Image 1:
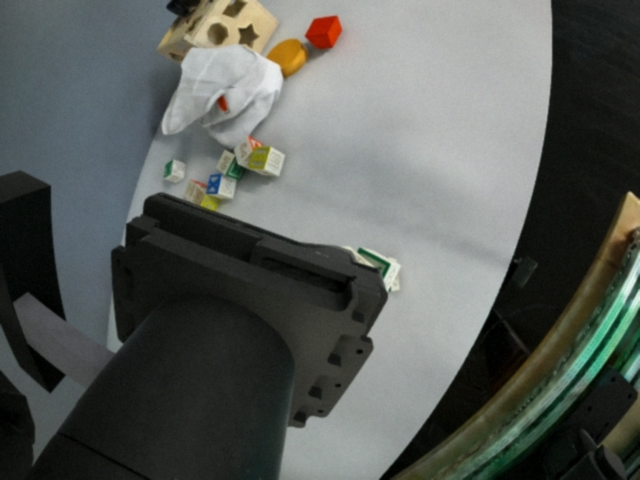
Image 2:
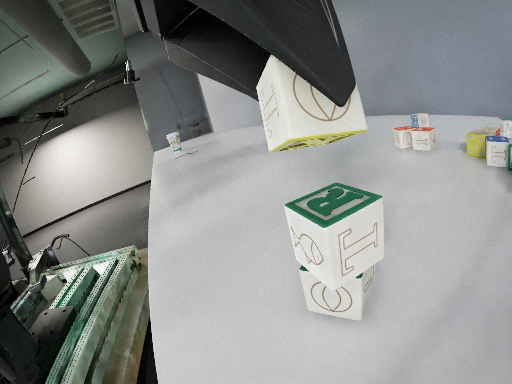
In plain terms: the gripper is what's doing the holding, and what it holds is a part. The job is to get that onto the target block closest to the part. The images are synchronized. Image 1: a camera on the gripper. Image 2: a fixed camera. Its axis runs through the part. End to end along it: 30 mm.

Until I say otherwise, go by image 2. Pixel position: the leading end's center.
(315, 142)
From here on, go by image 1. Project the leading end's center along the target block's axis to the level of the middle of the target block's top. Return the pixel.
(366, 275)
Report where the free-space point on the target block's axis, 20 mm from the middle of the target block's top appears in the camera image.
(356, 271)
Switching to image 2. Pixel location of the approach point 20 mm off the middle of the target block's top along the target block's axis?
(322, 151)
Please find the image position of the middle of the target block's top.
(331, 199)
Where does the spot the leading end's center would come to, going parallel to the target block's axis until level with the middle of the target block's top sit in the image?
(326, 199)
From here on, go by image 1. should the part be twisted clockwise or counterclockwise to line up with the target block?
counterclockwise
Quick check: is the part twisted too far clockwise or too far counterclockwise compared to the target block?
clockwise
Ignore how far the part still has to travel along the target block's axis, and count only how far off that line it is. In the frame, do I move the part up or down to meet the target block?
up
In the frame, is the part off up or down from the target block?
down
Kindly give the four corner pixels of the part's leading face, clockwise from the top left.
(349, 245), (379, 270), (359, 305), (332, 279)
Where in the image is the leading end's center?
(354, 275)
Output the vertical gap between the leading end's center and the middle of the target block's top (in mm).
24 mm
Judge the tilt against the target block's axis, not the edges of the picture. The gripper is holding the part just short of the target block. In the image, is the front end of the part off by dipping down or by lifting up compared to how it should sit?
up
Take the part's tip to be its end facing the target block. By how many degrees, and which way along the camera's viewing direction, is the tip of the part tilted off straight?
14° toward the camera
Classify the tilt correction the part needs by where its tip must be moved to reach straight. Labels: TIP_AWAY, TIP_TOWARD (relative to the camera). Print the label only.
TIP_AWAY
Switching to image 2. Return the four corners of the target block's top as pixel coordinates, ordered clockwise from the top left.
(282, 203), (336, 181), (384, 195), (323, 227)
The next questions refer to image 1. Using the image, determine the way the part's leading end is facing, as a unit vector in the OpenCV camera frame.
[0.69, -0.02, 0.72]
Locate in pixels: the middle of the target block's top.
(366, 272)
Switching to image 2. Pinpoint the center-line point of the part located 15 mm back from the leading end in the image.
(307, 104)
